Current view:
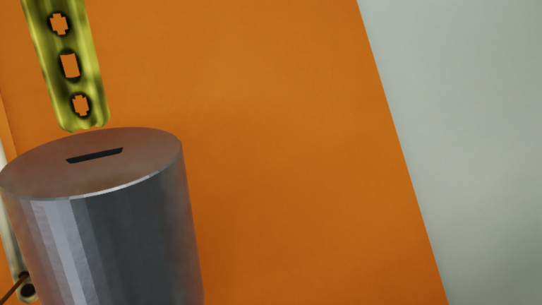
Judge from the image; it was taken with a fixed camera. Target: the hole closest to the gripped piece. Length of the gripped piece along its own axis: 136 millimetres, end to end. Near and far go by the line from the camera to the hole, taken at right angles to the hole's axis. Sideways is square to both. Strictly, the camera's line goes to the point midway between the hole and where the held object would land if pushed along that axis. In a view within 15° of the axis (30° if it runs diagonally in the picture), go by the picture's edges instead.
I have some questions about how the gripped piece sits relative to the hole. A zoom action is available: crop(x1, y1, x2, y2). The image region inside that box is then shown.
crop(0, 0, 240, 240)
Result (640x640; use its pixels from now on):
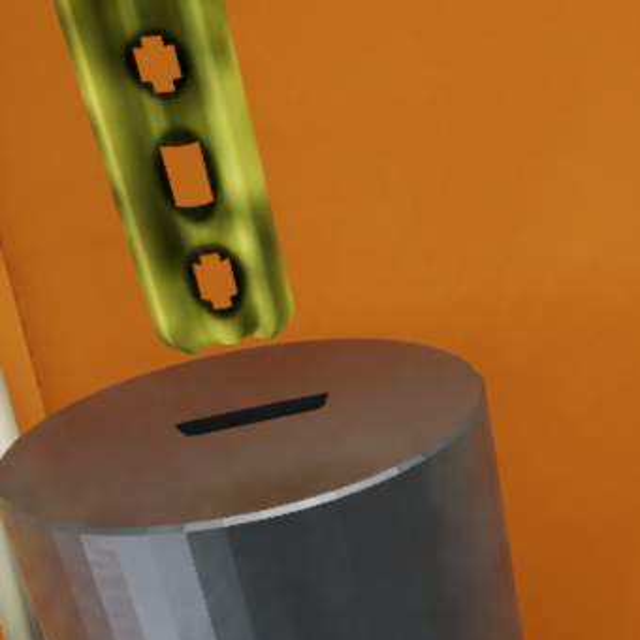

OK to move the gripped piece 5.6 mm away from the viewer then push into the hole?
Not yet. Swing the gripped piece's tail end 7 degrees away from the viewer, pivoting on its leading end. Then make that move, and push it straight in.

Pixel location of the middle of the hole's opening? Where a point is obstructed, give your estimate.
[254, 414]

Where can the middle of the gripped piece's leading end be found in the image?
[232, 342]

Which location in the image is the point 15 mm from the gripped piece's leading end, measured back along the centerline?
[195, 205]

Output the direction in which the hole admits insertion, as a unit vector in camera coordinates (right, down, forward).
[0.05, 0.92, 0.40]

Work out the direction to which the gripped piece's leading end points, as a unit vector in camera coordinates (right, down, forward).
[0.00, 0.86, 0.51]

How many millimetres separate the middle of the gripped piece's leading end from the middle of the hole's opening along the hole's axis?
10.5 mm

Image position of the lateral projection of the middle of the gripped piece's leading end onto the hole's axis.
[233, 327]

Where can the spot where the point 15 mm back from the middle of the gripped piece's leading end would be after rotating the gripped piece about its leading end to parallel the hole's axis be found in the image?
[197, 200]

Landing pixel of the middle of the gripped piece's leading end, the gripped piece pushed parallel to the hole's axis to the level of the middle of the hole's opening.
[255, 433]
